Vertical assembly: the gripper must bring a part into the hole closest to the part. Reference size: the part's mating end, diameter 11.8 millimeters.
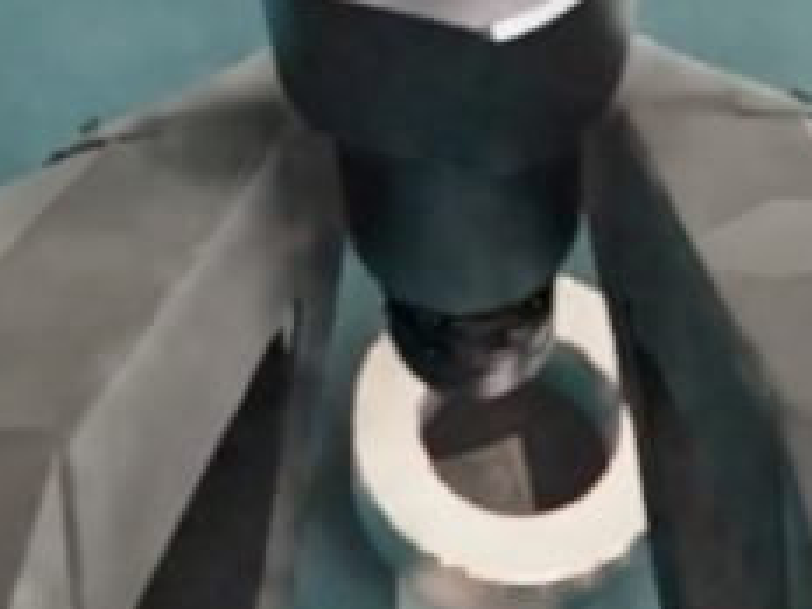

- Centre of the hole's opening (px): x=519, y=421
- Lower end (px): x=473, y=331
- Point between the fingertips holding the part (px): x=461, y=99
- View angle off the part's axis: 25 degrees
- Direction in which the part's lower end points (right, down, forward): [0.01, 0.44, 0.90]
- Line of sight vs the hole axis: 23 degrees
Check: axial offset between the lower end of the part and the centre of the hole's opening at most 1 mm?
No
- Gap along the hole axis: 16.1 mm
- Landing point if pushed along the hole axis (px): x=464, y=419
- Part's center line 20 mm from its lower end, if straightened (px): x=487, y=199
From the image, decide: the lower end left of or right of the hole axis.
Left
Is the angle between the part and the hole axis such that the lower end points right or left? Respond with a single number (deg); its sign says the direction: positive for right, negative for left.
4
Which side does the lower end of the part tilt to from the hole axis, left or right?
Right
